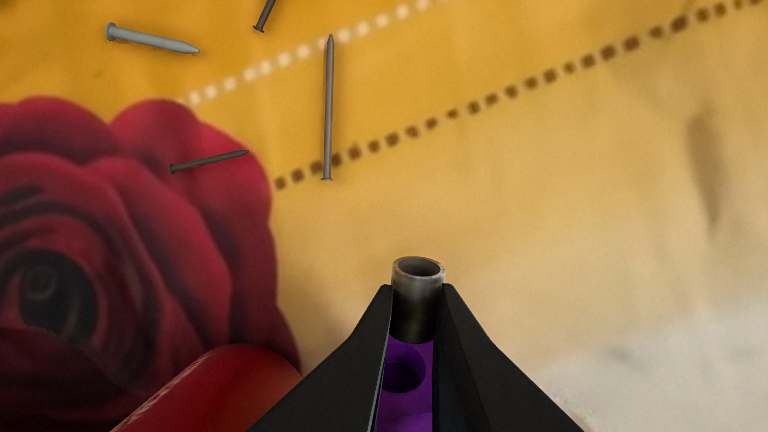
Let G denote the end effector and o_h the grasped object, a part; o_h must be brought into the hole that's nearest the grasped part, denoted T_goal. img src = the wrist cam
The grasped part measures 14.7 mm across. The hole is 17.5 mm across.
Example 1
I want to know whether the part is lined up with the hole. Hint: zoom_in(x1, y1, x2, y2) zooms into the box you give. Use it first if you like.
zoom_in(330, 232, 530, 432)
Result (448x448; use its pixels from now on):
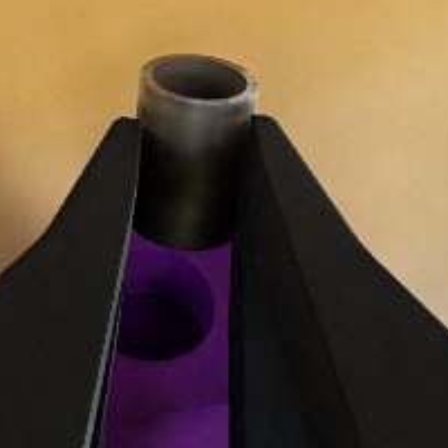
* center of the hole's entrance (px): (151, 302)
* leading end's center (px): (183, 218)
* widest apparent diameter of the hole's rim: 128 px
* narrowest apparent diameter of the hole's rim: 110 px
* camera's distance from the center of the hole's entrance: 15.7 cm
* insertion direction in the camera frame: [-0.06, 0.77, 0.63]
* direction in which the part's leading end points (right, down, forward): [-0.08, 0.94, 0.32]
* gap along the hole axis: 16.0 mm
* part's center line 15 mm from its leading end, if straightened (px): (194, 140)
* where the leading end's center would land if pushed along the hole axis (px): (172, 290)
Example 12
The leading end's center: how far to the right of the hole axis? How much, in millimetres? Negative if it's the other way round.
2.7
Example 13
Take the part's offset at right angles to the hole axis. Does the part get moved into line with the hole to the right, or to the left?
left
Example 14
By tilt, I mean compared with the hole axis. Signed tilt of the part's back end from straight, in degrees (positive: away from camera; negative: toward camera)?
+20°
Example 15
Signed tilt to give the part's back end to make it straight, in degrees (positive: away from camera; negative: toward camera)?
-20°
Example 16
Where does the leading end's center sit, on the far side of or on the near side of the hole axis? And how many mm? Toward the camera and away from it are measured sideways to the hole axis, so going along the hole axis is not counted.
far side, 2.4 mm
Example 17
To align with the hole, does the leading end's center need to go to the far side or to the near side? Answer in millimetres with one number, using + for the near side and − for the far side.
2.4
